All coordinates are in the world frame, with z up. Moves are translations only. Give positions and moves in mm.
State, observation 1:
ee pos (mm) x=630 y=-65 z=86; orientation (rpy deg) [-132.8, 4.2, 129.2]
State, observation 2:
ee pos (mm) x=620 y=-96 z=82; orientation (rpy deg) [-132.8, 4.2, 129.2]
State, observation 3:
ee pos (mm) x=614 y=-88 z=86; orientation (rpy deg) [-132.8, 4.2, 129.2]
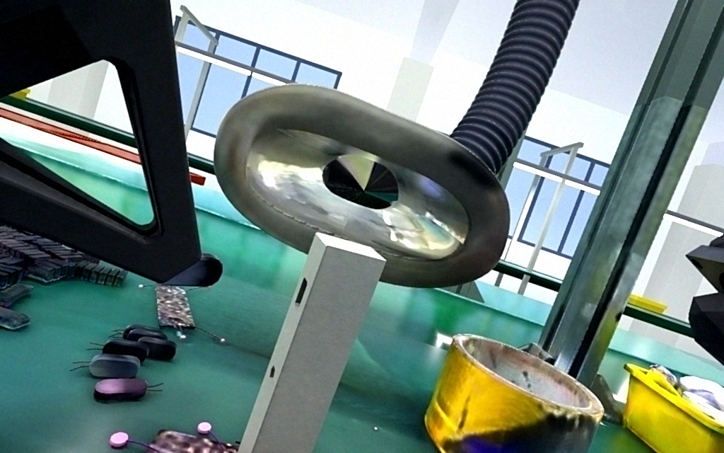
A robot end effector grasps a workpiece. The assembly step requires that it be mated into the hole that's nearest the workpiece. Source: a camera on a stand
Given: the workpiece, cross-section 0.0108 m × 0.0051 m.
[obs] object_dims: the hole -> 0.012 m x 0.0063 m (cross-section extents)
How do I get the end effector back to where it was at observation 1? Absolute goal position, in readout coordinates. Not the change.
x=630 y=-65 z=86

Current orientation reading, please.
[-132.8, 4.2, 129.2]
